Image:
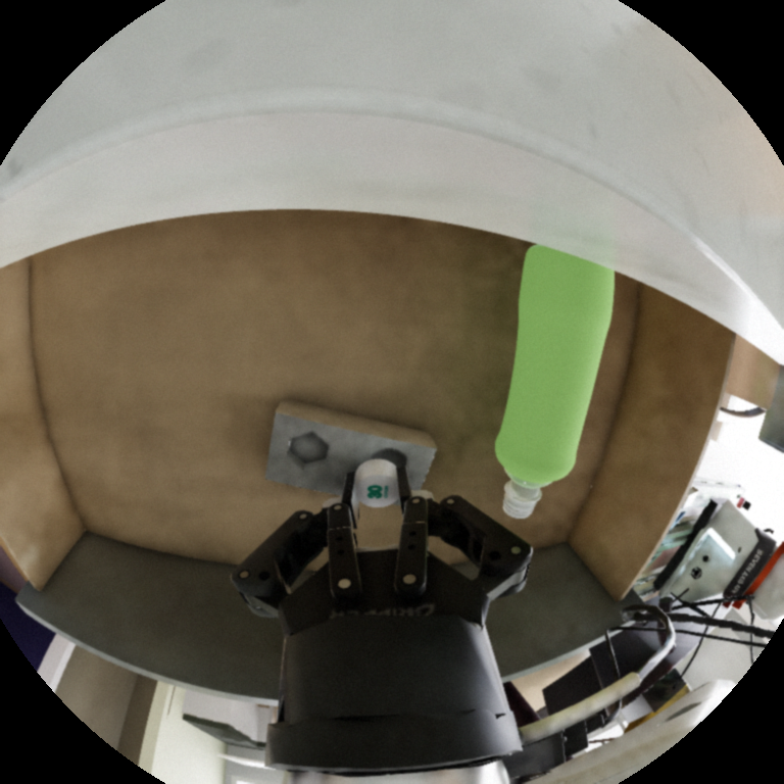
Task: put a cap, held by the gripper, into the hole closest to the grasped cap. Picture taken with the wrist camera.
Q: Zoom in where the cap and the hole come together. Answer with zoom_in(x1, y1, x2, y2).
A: zoom_in(320, 430, 430, 540)
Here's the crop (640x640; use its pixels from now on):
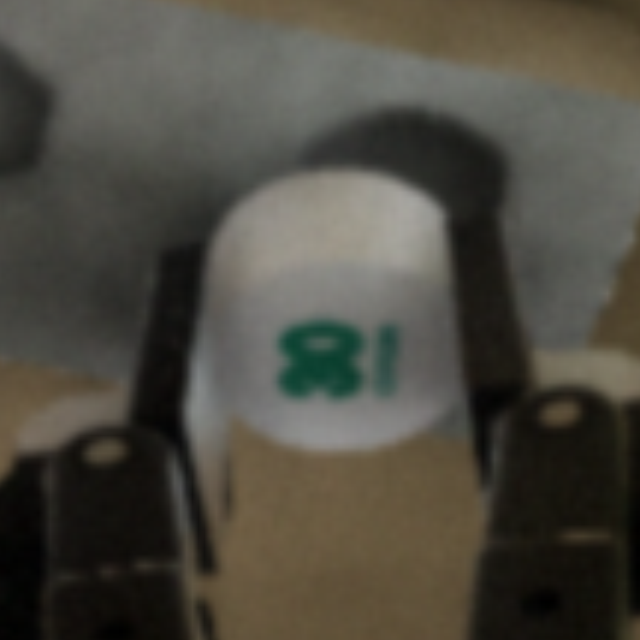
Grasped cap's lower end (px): (335, 270)
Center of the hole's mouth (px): (392, 223)
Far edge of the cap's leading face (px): (359, 362)
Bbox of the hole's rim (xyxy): [261, 108, 521, 329]
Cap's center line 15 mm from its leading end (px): (341, 356)
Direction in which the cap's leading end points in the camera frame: [-0.08, -0.41, 0.91]
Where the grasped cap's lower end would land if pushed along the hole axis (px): (331, 248)
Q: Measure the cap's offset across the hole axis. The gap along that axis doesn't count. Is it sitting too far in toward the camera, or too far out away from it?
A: Too far out away from it
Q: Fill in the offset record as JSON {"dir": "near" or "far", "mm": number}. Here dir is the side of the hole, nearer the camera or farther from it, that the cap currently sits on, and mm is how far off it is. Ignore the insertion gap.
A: {"dir": "far", "mm": 1.6}
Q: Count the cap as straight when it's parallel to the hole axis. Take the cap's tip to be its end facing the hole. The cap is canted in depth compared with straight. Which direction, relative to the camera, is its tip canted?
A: Toward the camera
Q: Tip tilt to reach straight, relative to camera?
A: 6° away from the camera.
